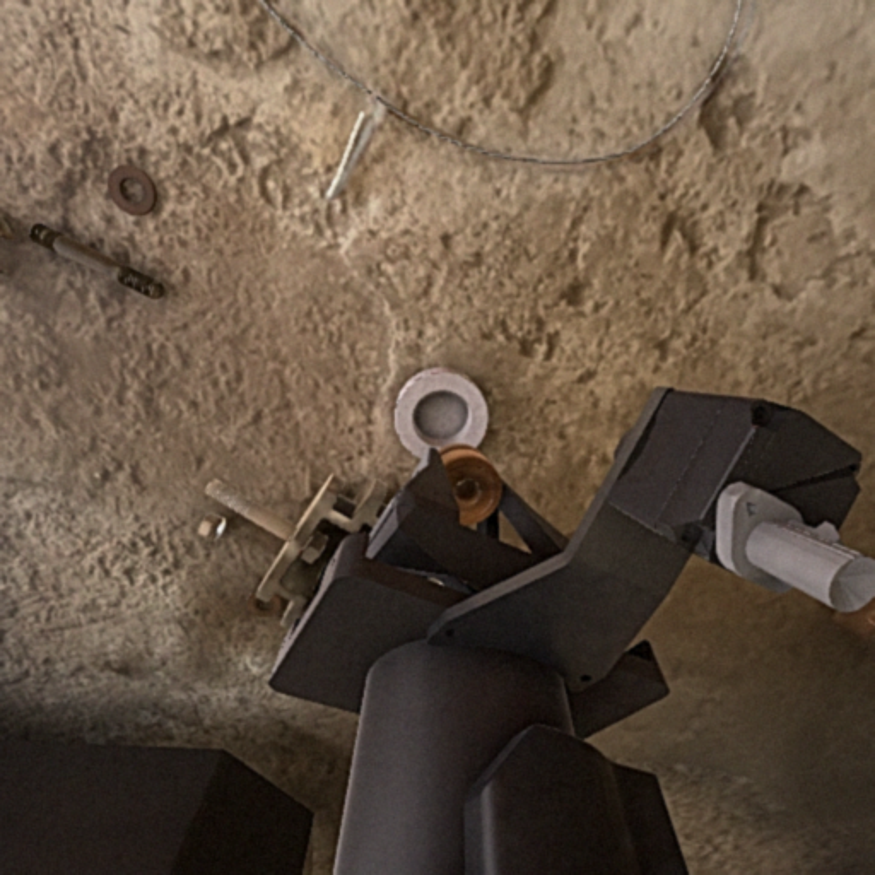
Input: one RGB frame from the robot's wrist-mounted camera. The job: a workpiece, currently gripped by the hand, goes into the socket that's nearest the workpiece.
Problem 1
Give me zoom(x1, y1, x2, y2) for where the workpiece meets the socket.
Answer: zoom(360, 360, 540, 540)
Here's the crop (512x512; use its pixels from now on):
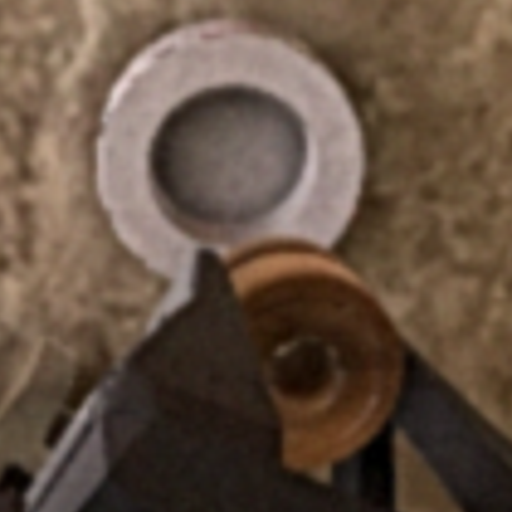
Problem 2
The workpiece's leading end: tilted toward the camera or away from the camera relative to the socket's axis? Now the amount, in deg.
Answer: away, 2.9°
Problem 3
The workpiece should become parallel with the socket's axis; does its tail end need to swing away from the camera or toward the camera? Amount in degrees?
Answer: away, 2.9°
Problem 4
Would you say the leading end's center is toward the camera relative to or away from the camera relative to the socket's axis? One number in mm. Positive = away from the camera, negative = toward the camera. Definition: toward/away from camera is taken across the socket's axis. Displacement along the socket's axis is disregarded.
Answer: 20
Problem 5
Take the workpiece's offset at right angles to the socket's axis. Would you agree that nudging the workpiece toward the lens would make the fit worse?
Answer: No
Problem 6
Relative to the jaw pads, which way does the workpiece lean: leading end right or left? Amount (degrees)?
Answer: right, 0.4°
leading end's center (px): (272, 323)
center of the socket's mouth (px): (232, 167)
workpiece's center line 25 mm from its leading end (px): (302, 373)
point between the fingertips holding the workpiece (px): (284, 316)
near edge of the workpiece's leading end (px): (252, 237)
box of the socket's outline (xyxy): [147, 84, 316, 248]
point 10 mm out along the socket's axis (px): (234, 181)
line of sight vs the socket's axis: 15.4°
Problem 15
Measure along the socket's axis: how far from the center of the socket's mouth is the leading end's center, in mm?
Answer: Can't tell exactly at this size: about 18 to 42 mm. A closer look would settle it.
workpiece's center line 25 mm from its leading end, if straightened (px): (286, 384)
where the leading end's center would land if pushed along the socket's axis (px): (257, 256)
